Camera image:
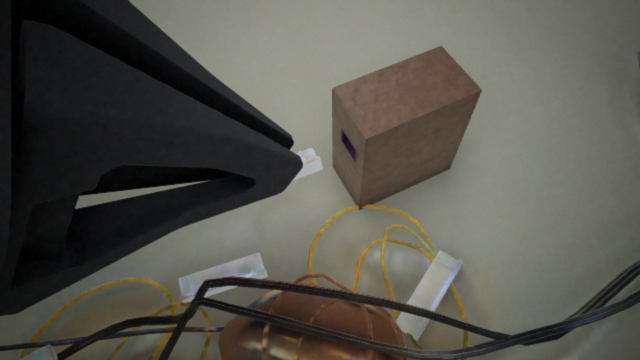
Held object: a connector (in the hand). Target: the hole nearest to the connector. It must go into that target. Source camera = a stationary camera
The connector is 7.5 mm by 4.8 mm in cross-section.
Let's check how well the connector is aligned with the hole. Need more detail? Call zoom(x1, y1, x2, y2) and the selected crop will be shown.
zoom(280, 100, 380, 200)
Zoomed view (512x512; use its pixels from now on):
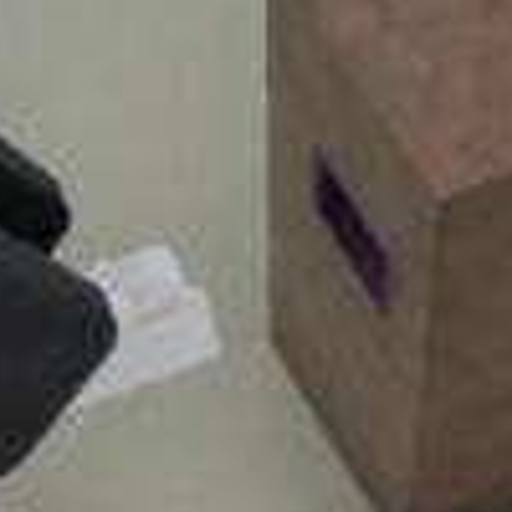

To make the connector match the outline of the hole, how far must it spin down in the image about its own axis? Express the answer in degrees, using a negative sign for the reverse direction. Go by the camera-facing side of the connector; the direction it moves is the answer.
18

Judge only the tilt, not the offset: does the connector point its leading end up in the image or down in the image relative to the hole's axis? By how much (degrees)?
down, 2 degrees
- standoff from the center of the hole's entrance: 10.5 mm
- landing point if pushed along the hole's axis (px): [348, 228]

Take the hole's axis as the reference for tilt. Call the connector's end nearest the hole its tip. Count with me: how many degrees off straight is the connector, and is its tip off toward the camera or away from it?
6 degrees, toward the camera.
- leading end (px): [196, 292]
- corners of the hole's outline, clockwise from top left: [320, 155], [386, 256], [382, 310], [318, 211]
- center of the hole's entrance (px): [351, 232]
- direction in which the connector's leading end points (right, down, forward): [0.93, -0.35, 0.10]
